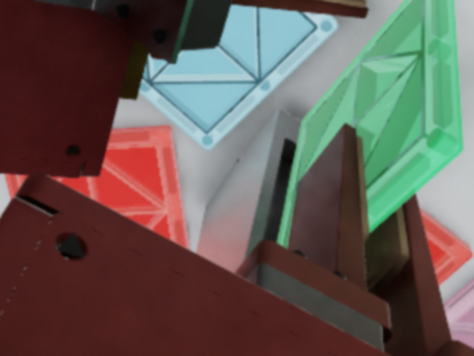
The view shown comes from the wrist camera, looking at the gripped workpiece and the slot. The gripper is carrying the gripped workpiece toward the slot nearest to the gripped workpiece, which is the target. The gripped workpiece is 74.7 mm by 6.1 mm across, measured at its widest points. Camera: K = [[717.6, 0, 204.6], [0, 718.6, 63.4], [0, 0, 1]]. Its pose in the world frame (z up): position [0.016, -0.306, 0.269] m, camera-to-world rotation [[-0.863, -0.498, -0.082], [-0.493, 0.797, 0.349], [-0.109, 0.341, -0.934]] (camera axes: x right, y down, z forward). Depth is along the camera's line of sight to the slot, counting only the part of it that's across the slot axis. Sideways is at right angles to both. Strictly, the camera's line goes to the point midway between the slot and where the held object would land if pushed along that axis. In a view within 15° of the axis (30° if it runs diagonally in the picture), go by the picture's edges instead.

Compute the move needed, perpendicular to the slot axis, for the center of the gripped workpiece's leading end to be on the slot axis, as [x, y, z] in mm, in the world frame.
[-1.6, -1.2, -4.9]

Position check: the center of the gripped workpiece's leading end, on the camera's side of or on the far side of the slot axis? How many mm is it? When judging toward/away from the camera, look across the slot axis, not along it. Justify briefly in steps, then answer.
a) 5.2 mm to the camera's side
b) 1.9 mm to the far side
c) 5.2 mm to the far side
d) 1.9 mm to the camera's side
Leading end at (293, 203), slot at (280, 216)
Gap along the axis ≈ 11.9 mm
Pushed straight in, it lands at (274, 224)
Its miss has a component of 10.7 px towards the camera
Scale that way ≈ 2.04 px/mm
Offset = 10.7 / 2.04 = 5.2 mm
Answer: a

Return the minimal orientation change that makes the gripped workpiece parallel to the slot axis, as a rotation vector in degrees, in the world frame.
[4, 0, 0]

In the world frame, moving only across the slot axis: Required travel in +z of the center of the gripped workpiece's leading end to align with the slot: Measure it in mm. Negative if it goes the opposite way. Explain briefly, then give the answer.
Move right ≈ -0.3 mm, along [-0.93, 0.09, 0.34]
Move away from the camera ≈ 5.3 mm, along [-0.36, -0.23, -0.91]
z: -0.3 × 0.34 + 5.3 × -0.91 = -4.9 mm
Answer: -4.9

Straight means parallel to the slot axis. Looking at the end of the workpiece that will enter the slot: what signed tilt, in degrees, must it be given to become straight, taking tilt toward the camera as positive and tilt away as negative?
4°

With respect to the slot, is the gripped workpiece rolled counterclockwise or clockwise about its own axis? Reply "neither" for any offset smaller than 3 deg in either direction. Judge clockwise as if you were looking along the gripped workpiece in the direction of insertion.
neither
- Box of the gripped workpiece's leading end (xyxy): [264, 121, 315, 308]
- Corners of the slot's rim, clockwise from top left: (284, 137), (304, 148), (274, 319), (248, 305)
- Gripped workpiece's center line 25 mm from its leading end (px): (337, 156)
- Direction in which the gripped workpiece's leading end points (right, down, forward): [-0.43, 0.65, 0.62]
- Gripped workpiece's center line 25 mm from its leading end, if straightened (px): (338, 152)
